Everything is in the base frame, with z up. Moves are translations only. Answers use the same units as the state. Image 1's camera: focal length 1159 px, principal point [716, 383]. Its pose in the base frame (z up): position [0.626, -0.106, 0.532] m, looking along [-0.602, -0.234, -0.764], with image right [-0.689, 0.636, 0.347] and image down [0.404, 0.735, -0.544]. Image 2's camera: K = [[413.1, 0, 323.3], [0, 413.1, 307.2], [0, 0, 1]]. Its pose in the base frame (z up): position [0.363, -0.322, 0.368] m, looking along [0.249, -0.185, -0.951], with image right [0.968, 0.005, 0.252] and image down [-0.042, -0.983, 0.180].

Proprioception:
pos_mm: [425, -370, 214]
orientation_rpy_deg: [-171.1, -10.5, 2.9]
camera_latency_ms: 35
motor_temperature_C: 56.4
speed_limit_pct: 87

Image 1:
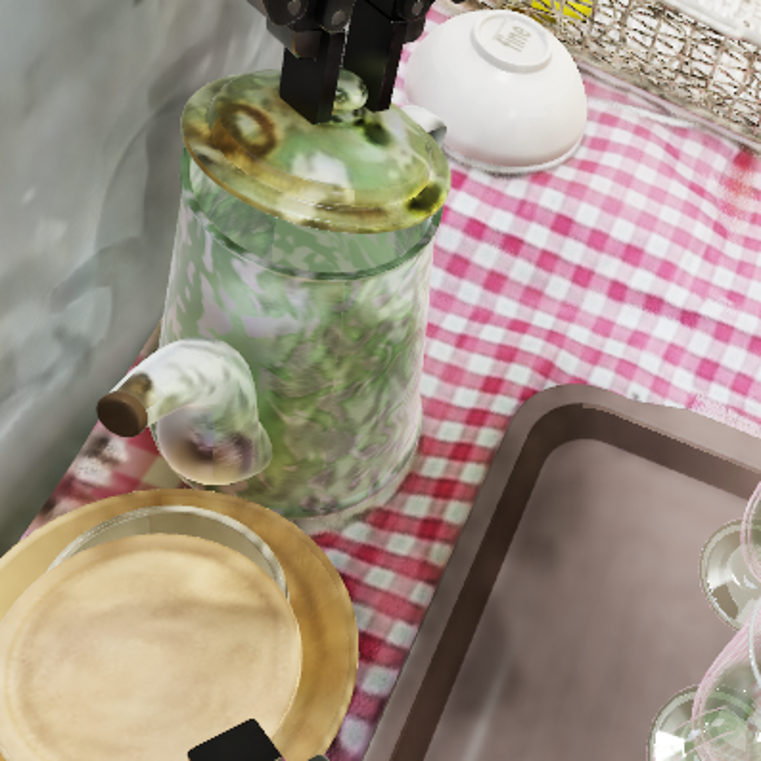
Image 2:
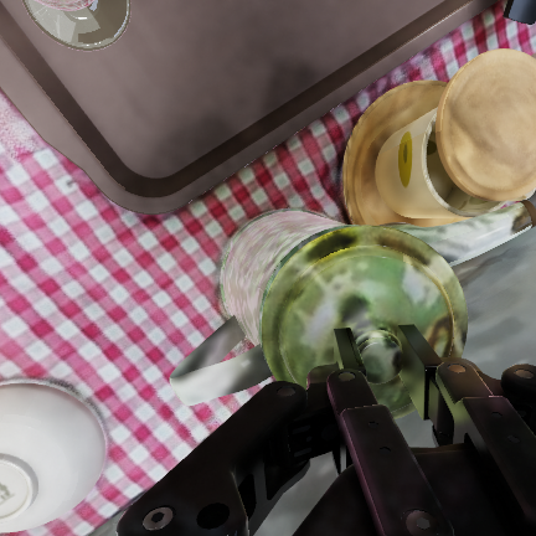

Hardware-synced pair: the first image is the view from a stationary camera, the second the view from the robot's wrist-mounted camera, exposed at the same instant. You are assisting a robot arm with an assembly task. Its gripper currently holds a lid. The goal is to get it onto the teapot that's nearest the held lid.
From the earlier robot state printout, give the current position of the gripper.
[425, -370, 214]
